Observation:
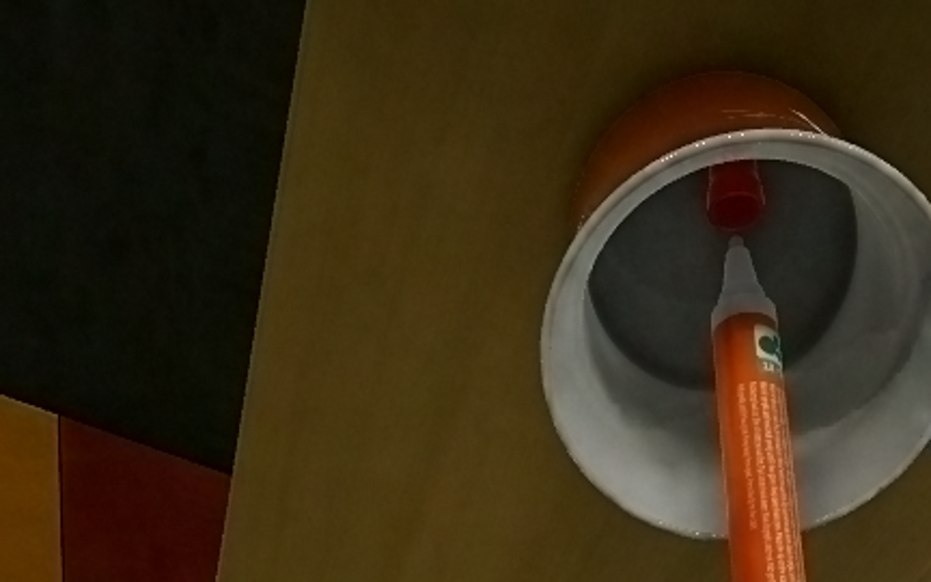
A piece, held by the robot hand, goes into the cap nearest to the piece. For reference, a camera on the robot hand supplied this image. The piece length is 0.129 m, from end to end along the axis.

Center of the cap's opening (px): (735, 211)
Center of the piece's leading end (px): (735, 239)
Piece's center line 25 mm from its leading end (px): (743, 316)
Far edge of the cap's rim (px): (736, 226)
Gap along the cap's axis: 6.8 mm
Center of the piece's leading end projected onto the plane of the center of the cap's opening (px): (734, 216)
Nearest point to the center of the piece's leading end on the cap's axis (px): (737, 234)

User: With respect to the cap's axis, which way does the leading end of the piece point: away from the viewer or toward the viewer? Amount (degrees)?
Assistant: 9.9° away

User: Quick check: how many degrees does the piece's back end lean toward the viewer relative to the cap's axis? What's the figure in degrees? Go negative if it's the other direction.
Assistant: 9.9

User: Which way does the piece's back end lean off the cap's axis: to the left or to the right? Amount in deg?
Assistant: 1.7° right

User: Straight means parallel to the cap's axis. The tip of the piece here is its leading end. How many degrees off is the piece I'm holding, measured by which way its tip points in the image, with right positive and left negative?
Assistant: -1.7°

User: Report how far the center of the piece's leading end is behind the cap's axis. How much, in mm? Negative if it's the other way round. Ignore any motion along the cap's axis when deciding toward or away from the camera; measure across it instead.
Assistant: 1.8

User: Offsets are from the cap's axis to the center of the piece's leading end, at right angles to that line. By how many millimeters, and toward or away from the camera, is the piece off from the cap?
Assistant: 1.8 mm away from the camera.
